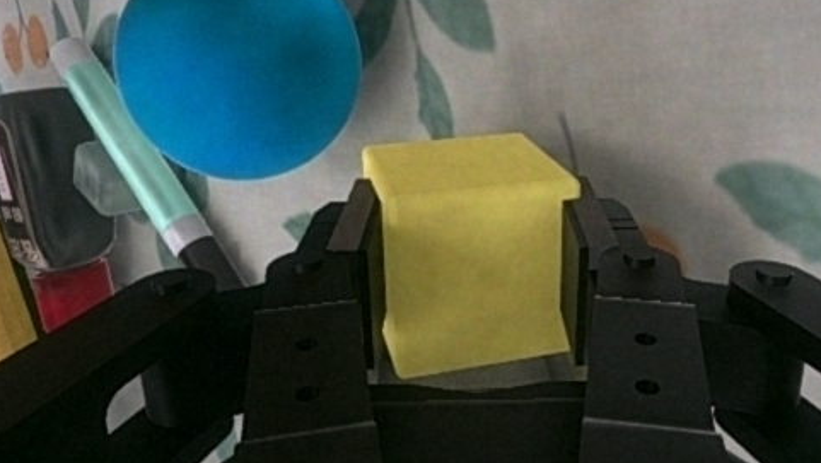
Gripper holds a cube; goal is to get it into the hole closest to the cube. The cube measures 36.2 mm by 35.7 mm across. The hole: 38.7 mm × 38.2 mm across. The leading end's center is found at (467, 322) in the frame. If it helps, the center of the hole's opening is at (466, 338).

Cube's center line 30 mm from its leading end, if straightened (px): (466, 187)
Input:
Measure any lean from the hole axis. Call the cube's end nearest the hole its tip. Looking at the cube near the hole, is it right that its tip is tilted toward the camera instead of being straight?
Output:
No
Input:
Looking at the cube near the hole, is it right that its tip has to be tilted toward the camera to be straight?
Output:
Yes
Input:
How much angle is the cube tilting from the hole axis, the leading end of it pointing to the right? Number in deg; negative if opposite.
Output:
0
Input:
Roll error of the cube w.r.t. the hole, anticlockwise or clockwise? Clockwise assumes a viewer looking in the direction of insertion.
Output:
Anticlockwise
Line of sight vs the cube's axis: 61 degrees
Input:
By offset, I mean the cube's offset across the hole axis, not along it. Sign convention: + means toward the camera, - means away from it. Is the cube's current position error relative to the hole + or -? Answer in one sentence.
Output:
The error is -.
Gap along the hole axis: 1 mm
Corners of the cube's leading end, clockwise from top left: (369, 297), (520, 276), (579, 352), (398, 383)
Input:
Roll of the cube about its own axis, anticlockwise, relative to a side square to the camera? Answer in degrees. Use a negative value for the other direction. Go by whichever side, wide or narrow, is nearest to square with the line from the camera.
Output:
+15
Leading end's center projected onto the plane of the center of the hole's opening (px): (467, 328)
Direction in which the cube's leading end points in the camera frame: [0.01, 0.95, 0.30]
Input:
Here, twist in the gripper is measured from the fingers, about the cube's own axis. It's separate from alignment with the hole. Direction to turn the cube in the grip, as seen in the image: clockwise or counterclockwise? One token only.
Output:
clockwise
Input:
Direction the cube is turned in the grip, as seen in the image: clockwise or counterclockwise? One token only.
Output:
counterclockwise
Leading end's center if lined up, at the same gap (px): (466, 333)
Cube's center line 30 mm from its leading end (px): (465, 189)
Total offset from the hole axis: 5 mm
